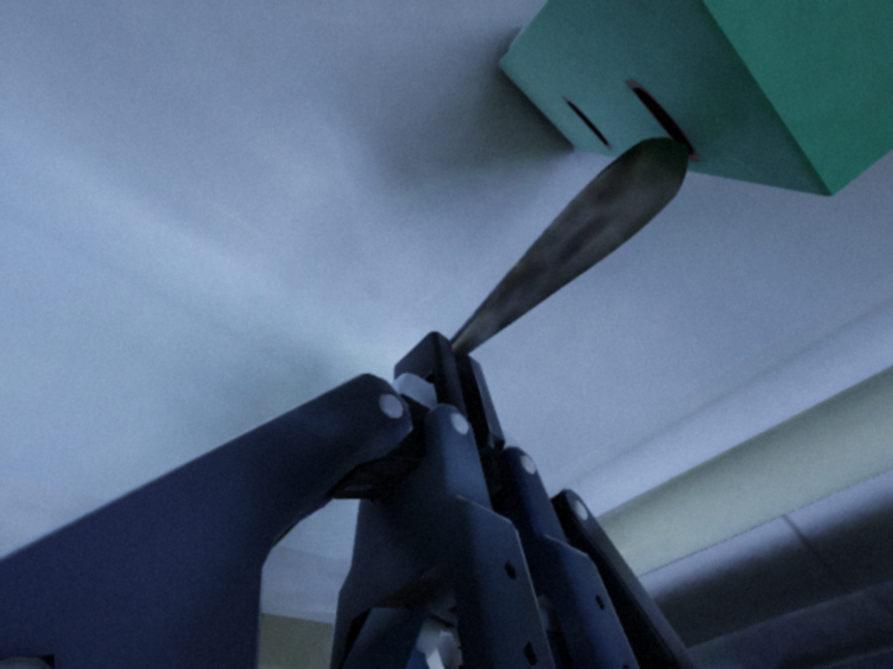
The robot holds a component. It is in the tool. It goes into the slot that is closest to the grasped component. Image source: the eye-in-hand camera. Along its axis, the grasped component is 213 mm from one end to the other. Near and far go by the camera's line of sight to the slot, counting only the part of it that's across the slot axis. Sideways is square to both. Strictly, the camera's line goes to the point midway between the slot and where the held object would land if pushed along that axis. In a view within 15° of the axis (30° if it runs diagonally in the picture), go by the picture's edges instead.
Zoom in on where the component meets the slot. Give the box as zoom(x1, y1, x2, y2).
zoom(470, 0, 810, 340)
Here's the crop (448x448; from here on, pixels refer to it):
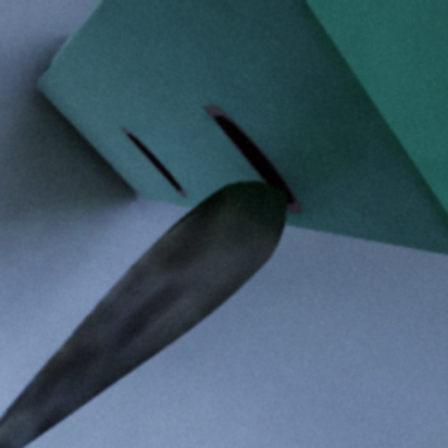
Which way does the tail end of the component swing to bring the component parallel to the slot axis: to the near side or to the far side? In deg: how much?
Far side, 6 deg
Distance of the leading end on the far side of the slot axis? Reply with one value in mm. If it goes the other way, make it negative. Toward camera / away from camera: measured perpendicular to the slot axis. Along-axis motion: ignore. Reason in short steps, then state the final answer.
Leading end at x=282, y=193, slot at x=258, y=161
Gap along the axis ≈ 2.1 mm
Pushed straight in, it lands at x=291, y=184
Its miss has a component of 4.3 px to the near side
Scale that way ≈ 1.98 px/mm
Offset = 4.3 / 1.98 = 2.2 mm
=> -2.2
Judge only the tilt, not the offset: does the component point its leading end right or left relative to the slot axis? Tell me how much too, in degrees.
Right, 5 deg
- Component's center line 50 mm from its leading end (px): x=86, y=365
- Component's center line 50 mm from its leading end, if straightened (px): x=99, y=376
